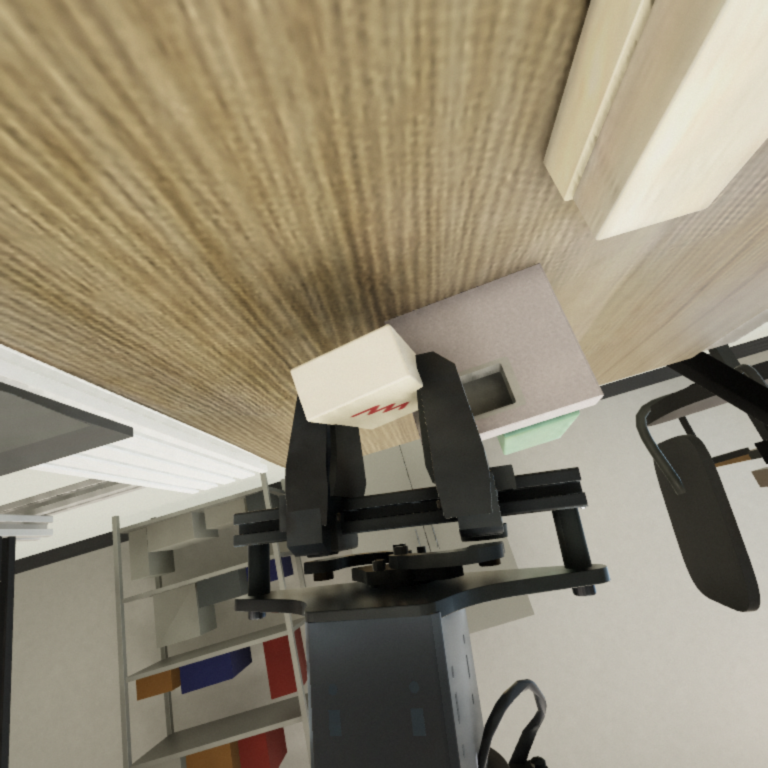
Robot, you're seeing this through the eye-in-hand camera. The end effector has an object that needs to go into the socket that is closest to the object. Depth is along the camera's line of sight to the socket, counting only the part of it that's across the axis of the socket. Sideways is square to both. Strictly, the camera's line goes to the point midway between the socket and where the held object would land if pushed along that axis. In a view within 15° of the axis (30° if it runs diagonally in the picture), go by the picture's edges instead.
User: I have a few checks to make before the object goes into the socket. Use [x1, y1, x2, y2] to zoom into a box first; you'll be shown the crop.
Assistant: [250, 230, 630, 610]
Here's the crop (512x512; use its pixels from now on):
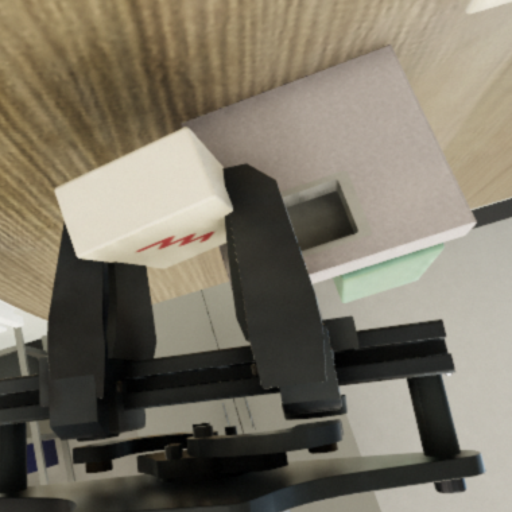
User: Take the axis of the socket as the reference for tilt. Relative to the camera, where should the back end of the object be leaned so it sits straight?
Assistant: Away from the camera
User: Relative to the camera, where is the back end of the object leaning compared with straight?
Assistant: Toward the camera
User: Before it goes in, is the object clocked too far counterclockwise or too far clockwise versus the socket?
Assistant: counterclockwise
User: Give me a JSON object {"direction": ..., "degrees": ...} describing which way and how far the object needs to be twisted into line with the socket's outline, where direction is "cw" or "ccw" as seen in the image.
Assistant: {"direction": "cw", "degrees": 4}
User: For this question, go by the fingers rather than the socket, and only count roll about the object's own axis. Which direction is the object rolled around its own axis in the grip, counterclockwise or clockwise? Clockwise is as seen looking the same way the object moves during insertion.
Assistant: Counterclockwise
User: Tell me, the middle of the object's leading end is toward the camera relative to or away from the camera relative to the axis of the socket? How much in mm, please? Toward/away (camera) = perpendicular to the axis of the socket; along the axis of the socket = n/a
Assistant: Away, 11.8 mm
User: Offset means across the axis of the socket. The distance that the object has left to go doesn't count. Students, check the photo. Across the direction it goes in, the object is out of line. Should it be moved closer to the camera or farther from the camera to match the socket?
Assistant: Closer
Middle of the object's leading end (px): (200, 226)
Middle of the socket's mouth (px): (294, 223)
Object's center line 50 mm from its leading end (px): (148, 200)
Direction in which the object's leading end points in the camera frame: [0.24, 0.14, 0.96]
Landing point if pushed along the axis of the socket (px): (202, 228)
